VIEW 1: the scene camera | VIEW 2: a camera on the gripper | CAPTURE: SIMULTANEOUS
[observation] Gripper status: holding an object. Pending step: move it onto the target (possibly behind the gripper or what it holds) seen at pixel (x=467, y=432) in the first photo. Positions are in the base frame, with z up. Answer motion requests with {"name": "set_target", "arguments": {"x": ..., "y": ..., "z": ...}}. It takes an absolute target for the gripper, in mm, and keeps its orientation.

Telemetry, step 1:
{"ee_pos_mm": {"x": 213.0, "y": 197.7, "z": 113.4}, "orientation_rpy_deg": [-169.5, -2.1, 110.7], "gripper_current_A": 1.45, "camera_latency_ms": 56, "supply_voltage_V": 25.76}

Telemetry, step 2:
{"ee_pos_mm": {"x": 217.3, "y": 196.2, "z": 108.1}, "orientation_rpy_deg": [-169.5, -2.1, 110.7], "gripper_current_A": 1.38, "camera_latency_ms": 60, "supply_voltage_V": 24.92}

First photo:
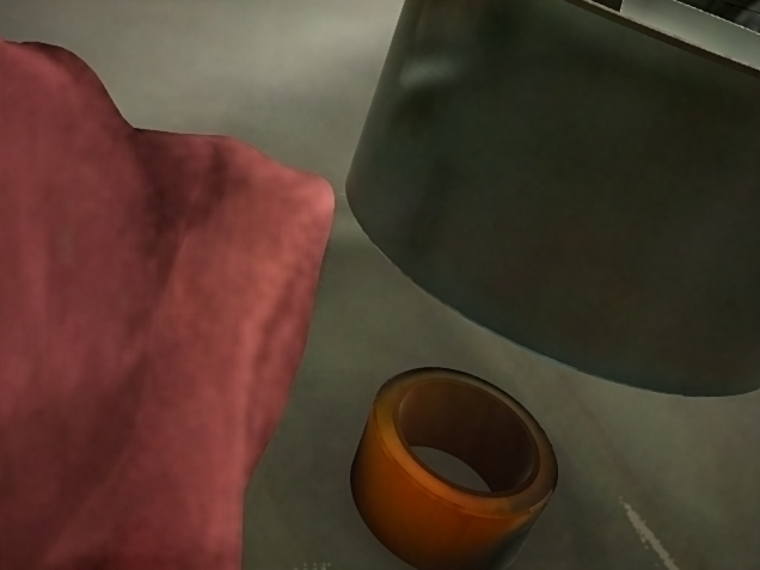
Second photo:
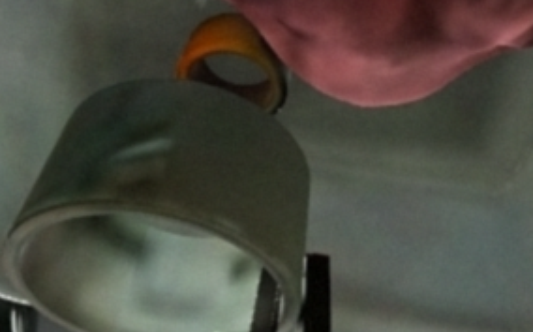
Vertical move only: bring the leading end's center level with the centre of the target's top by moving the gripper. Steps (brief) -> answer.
Now at {"x": 217.3, "y": 196.2, "z": 108.1}
Move by {"x": 0.0, "y": 0.0, "z": -54.0}
x: 217.3 + 0.0 = 217.3
y: 196.2 + 0.0 = 196.2
z: 108.1 - 54.0 = 54.1
Answer: {"name": "set_target", "arguments": {"x": 217.3, "y": 196.2, "z": 54.1}}
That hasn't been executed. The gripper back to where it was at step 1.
{"name": "set_target", "arguments": {"x": 213.0, "y": 197.7, "z": 113.4}}
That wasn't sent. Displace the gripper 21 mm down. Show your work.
Now at {"x": 217.3, "y": 196.2, "z": 108.1}
Move by {"x": 0.0, "y": 0.0, "z": -21.0}
x: 217.3 + 0.0 = 217.3
y: 196.2 + 0.0 = 196.2
z: 108.1 - 21.0 = 87.1
Answer: {"name": "set_target", "arguments": {"x": 217.3, "y": 196.2, "z": 87.1}}
